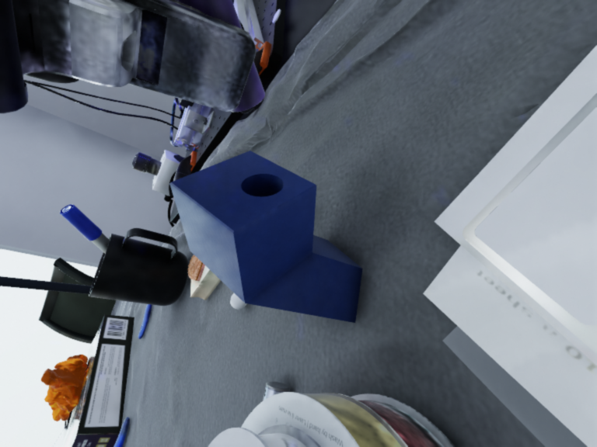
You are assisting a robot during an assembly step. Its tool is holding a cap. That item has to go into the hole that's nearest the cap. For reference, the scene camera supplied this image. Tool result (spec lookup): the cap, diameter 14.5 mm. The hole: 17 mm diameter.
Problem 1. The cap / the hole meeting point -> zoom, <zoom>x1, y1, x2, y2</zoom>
<zoom>120, 0, 390, 270</zoom>
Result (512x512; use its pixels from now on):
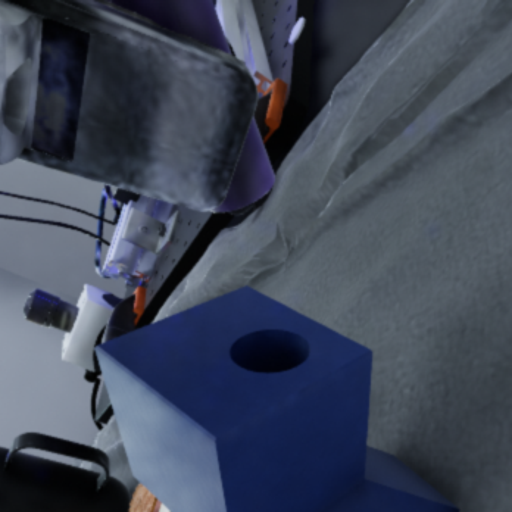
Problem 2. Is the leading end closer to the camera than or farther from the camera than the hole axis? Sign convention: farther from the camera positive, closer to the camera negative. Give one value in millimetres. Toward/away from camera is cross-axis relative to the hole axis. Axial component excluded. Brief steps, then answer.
Leading end at [238, 190], hole at [270, 350]
Gap along the axis ≈ 31.0 mm
Pushed straight in, it lands at [252, 336]
Its miss has a component of 14.5 px farther from the camera
Scale that way ≈ 2.46 px/mm
Offset = 14.5 / 2.46 = 5.9 mm
Answer: 5.9
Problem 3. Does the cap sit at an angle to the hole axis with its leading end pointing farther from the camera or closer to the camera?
Farther
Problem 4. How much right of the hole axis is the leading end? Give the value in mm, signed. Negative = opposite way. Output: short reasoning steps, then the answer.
Leading end at [238, 190], hole at [270, 350]
Gap along the axis ≈ 31.0 mm
Pushed straight in, it lands at [252, 336]
Its miss has a component of 17.0 px left
Scale that way ≈ 4.68 px/mm
Offset = 17.0 / 4.68 = 3.6 mm
Answer: -3.6
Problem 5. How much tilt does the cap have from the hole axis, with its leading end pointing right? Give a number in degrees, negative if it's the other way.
17
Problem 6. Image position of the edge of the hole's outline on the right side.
[310, 347]
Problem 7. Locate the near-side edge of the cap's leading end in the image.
[241, 209]
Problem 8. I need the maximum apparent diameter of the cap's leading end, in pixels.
78 px
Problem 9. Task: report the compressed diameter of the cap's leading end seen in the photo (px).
34 px
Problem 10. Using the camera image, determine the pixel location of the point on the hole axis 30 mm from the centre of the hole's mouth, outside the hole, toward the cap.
[260, 206]
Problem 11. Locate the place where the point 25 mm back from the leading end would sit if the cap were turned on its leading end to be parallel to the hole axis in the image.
[223, 25]
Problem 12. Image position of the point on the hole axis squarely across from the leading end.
[259, 201]
